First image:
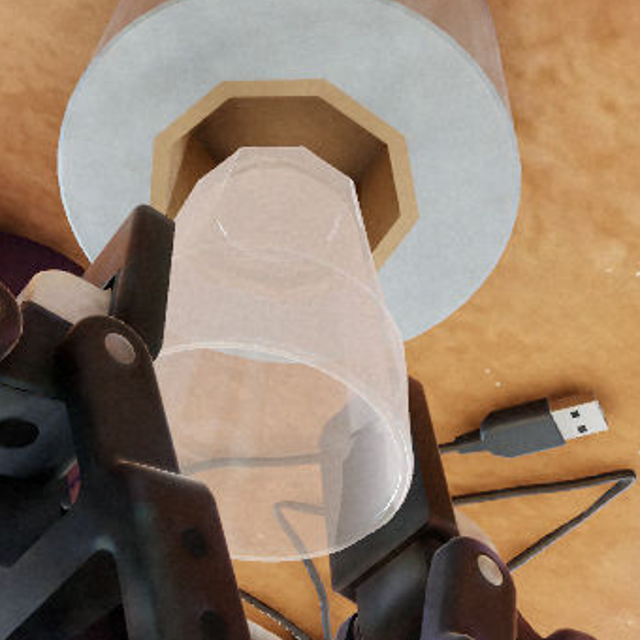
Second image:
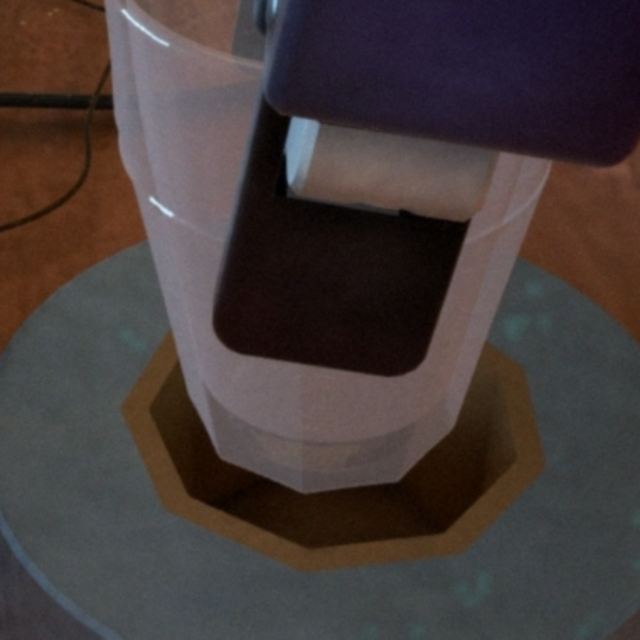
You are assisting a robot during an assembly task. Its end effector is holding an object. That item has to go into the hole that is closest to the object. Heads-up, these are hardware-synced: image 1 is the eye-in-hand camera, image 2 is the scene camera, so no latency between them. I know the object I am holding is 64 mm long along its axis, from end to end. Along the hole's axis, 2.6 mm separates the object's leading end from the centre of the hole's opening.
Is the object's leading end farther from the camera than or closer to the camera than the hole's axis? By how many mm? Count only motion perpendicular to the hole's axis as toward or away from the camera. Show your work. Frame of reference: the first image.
The first image: leading end at (276, 212), hole at (279, 197)
The second image: leading end at (322, 401), hole at (334, 412)
Let g be the gap along the axis, d the offset away from the first image's camera, and s the offset to the right in the first image
s ≈ 0.0 mm
In the first image it looks 3.1 mm out along the axis: 0.56 g + 0.83 d = 3.1
In the second image it looks 1.2 mm out along the axis: 0.74 g - 0.39 d - 0.54 s = 1.2
Solving: g = 2.6 mm, d = 1.9 mm
Answer: 1.9 mm farther
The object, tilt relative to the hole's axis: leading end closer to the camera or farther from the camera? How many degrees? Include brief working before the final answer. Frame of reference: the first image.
If it were straight, the object would be seen about 35° from end-on
It's seen about 37° from end-on
Its rear end leans 37 - 35 = 2° farther from the camera, so its leading end points closer to the camera
Answer: 2° closer
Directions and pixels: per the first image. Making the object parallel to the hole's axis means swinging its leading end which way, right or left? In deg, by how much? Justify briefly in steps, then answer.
Leading end at (276, 212)
50 mm back along its center line: (250, 396)
If it were straight, that would be at (249, 390)
The difference has a component of 1.5 px right
At about 6.26 px/mm, that's 1.5 / 6.26 = 0.2 mm
Its rear end leans asin(0.2 / 50) = 0° that way
Answer: 0°
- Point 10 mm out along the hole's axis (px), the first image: (275, 226)
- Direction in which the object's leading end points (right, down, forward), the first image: [0.17, -0.62, 0.77]
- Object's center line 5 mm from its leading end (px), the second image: (323, 372)
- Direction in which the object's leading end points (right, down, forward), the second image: [0.00, 0.81, 0.58]
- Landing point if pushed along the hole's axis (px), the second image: (321, 416)
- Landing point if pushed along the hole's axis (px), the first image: (278, 205)
